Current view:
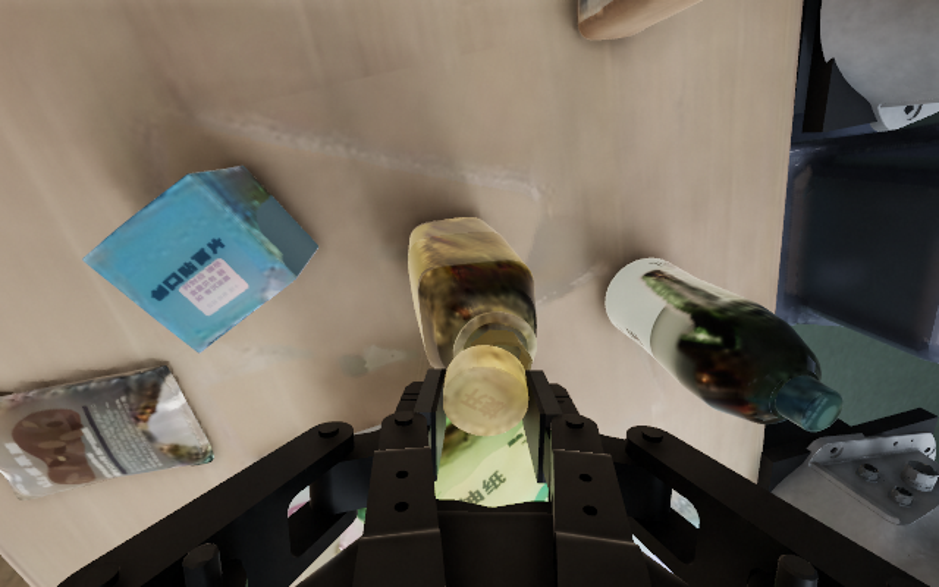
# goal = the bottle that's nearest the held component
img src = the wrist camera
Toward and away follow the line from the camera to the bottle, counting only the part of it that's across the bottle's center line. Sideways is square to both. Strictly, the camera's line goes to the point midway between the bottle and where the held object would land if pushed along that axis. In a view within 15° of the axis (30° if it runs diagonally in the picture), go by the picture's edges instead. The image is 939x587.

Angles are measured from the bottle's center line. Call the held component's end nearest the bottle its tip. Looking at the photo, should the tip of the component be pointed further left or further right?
It should be pointed further left.
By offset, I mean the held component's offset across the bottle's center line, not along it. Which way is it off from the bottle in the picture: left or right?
Left
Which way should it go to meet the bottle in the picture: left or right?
Right
